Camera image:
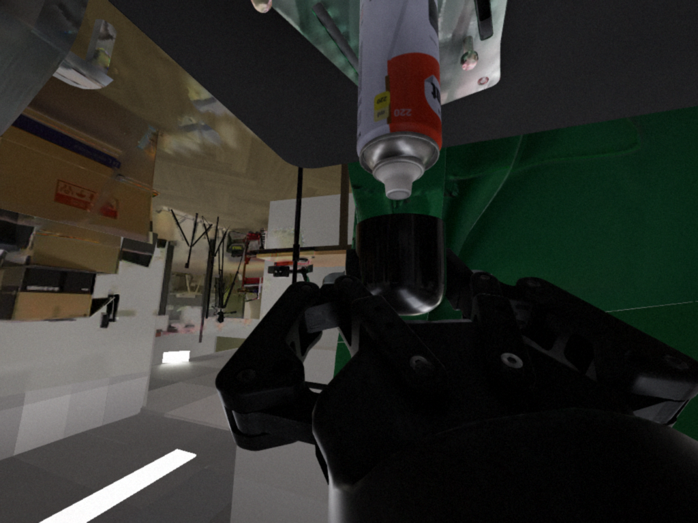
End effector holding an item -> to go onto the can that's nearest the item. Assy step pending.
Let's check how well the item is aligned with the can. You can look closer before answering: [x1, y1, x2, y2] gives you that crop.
[320, 160, 510, 350]
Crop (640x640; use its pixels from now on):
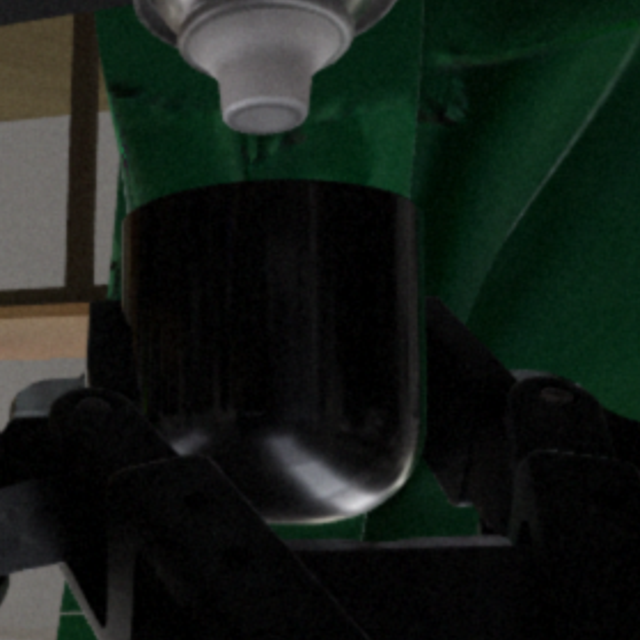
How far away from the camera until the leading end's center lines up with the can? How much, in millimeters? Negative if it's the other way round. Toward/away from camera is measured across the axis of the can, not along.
-1.5
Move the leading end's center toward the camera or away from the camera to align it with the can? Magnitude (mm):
toward, 1.5 mm
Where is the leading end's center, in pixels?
(267, 226)
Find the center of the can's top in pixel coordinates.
(264, 119)
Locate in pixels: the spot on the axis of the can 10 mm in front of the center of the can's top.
(265, 171)
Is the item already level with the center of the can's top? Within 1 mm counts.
no
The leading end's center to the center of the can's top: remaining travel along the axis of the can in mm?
20.0 mm
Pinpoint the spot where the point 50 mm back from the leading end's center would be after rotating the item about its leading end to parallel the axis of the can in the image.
(269, 505)
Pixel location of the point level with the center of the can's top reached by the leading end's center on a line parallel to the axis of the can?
(267, 122)
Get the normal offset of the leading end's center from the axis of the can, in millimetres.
1.6 mm
